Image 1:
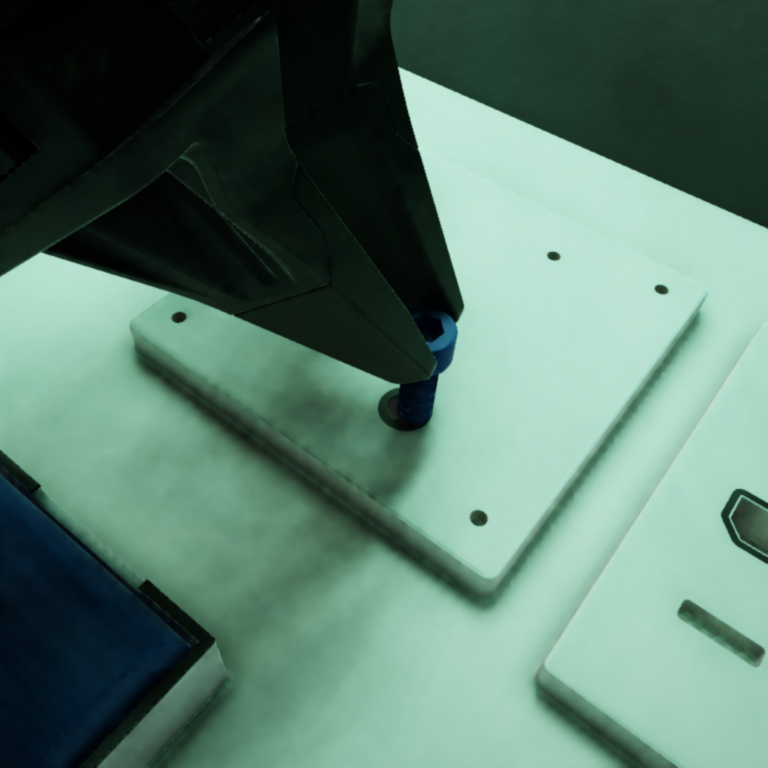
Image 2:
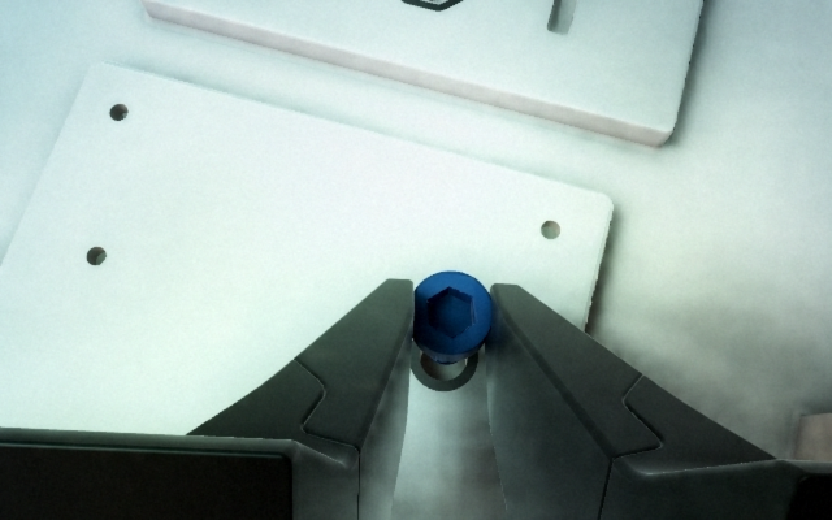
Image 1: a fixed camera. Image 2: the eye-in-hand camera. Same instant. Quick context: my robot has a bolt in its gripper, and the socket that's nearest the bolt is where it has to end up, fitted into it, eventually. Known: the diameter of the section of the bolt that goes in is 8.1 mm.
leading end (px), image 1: (414, 411)
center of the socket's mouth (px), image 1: (405, 408)
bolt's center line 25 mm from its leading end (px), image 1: (424, 339)
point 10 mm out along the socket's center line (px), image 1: (408, 381)
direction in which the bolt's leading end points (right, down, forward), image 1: [-0.05, 0.62, 0.78]
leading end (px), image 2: (446, 342)
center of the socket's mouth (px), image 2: (443, 356)
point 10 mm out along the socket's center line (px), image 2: (444, 349)
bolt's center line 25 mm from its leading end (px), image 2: (450, 316)
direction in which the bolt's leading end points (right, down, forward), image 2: [0.02, 0.27, 0.96]
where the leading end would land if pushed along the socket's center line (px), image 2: (446, 343)
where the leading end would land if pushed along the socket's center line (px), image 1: (414, 413)

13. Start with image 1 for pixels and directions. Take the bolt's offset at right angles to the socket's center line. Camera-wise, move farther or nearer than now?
Farther

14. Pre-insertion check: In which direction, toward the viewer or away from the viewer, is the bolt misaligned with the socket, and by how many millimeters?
Toward the viewer, 1.2 mm

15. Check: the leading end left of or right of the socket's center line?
right

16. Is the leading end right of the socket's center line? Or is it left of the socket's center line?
right
